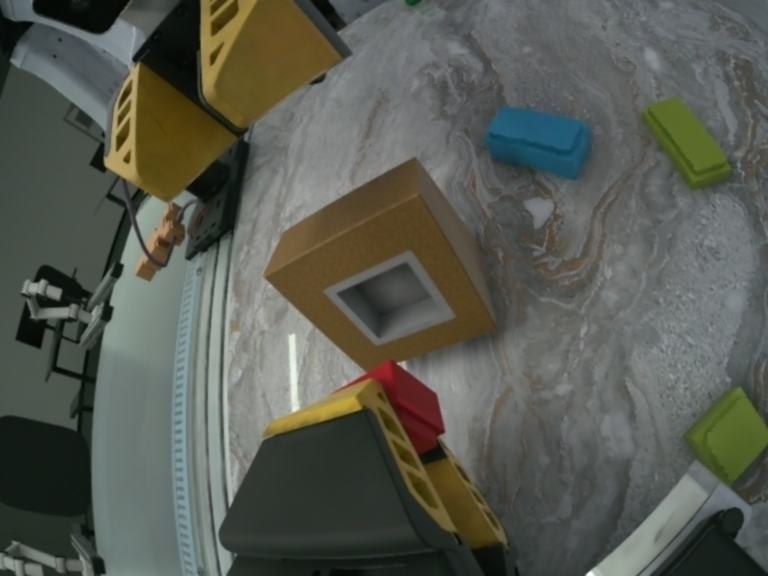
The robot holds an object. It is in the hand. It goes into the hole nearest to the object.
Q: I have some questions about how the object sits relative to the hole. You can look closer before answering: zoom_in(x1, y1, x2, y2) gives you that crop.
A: zoom_in(260, 200, 550, 490)
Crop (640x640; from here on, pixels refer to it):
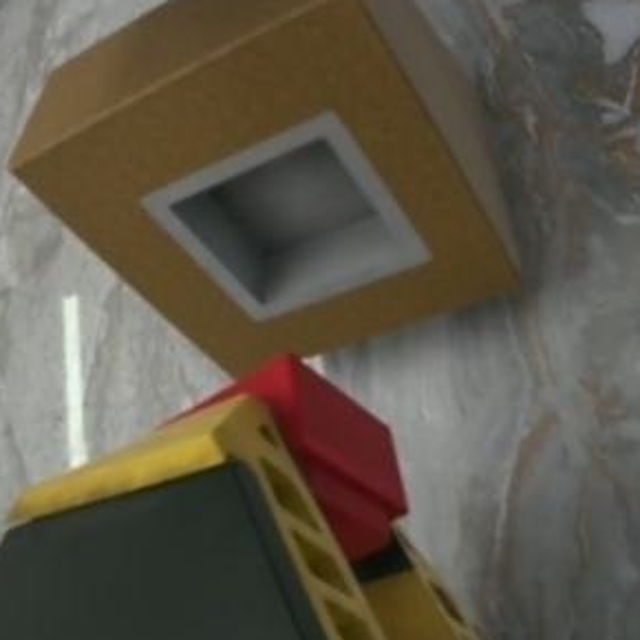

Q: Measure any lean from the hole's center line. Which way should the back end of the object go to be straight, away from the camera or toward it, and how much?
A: Away from the camera, 6 degrees.

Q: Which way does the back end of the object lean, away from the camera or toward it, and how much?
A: Toward the camera, 6 degrees.

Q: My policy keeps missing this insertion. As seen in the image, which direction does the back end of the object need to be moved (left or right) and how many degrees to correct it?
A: Left, 7 degrees

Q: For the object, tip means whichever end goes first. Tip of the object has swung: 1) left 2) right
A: 1
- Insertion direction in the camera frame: [0.05, -0.67, 0.74]

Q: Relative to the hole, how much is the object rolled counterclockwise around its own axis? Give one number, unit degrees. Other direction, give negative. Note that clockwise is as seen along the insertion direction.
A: 7

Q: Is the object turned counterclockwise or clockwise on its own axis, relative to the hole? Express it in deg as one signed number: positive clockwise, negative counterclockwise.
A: -7
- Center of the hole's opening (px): (289, 230)
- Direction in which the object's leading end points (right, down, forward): [-0.08, -0.59, 0.81]

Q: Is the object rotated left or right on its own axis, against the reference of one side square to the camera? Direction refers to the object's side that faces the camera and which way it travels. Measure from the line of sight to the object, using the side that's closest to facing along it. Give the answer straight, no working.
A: Left
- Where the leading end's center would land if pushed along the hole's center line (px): (282, 277)
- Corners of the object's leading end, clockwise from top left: (152, 429), (289, 349), (392, 428), (263, 494)

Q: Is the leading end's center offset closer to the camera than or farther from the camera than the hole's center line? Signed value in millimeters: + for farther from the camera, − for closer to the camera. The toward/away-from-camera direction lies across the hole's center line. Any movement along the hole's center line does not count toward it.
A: 14.4

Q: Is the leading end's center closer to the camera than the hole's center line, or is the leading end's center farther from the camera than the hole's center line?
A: Farther
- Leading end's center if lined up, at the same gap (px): (282, 388)
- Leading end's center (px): (274, 430)
